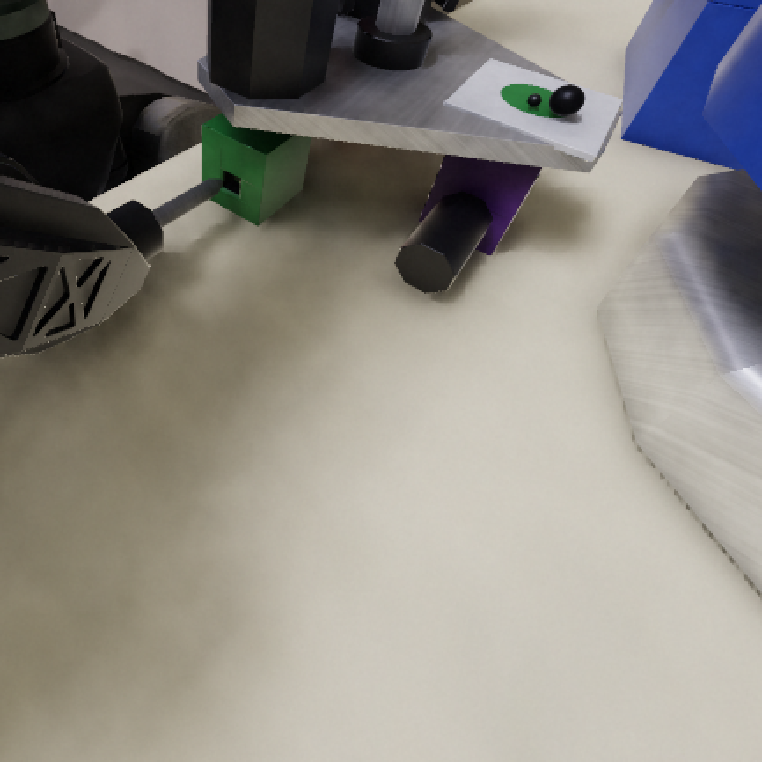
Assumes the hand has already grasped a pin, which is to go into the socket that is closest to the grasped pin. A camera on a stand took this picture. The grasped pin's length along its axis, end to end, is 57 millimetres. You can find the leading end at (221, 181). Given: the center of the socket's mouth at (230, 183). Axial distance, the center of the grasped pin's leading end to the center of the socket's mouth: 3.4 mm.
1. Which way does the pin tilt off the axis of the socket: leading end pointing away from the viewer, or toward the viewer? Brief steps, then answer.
Leading end at (221, 181)
30 mm back along its center line: (141, 228)
If it were straight, that would be at (142, 235)
The difference has a component of 3.0 px toward the viewer
At about 1.94 px/mm, that's 3.0 / 1.94 = 1.5 mm
Its rear end leans asin(1.5 / 30) = 3° that way, so its leading end points away from the viewer
So: away
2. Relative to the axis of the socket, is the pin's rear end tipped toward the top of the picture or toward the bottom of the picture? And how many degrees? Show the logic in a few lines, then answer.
Leading end at (221, 181)
30 mm back along its center line: (141, 228)
If it were straight, that would be at (142, 235)
The difference has a component of 6.3 px toward the top of the picture
At about 4.13 px/mm, that's 6.3 / 4.13 = 1.5 mm
Its rear end leans asin(1.5 / 30) = 3° that way, so its leading end points toward the bottom of the picture
So: up, 3°
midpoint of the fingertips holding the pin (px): (102, 271)
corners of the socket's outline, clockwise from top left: (222, 170), (239, 179), (238, 197), (222, 188)
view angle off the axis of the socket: 51°
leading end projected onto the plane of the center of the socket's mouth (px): (229, 176)
